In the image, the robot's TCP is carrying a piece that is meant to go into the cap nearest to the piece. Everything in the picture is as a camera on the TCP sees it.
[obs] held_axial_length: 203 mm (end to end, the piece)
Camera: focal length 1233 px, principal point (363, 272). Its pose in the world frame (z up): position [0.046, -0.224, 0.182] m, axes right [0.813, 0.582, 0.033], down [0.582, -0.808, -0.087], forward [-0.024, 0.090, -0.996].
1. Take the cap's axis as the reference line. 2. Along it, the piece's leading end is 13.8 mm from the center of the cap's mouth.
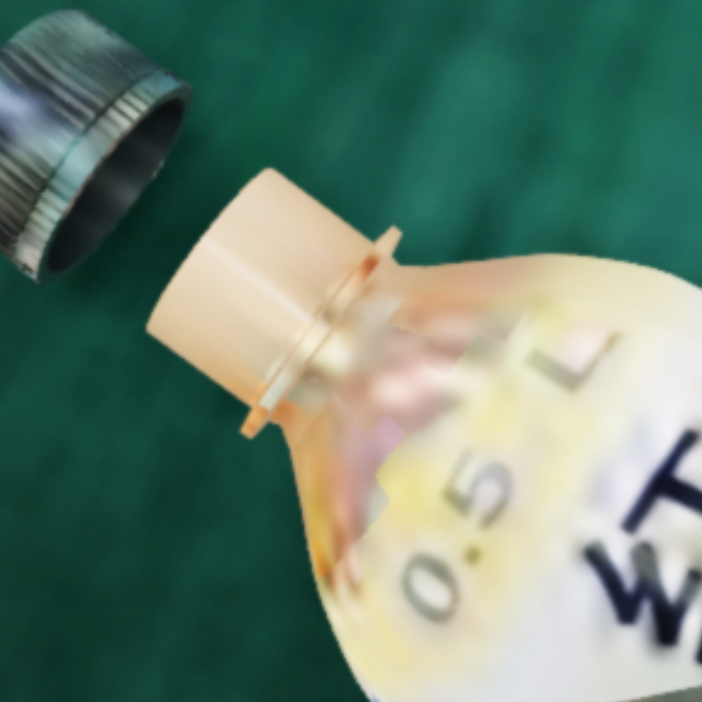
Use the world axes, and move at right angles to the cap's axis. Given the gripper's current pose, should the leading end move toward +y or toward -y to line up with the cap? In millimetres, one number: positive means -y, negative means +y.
0.2

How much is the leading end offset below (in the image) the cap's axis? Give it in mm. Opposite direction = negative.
-0.2

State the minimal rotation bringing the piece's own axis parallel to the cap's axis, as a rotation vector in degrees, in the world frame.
[0, 0, 0]

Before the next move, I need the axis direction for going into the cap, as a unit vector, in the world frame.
[-1.00, 0.00, 0.00]

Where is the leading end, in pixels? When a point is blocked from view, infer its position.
(209, 249)

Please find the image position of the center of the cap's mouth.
(116, 184)

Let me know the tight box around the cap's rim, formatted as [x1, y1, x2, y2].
[46, 96, 181, 271]

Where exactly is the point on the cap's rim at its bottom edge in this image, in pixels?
(51, 272)

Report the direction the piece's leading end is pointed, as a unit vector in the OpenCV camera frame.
[-0.81, -0.59, 0.02]

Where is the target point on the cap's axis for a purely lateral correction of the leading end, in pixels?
(208, 251)

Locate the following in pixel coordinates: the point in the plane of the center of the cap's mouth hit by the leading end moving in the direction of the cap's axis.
(117, 183)

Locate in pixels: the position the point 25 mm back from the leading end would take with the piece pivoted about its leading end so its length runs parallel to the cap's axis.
(378, 370)

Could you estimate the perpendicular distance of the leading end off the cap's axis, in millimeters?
0.3
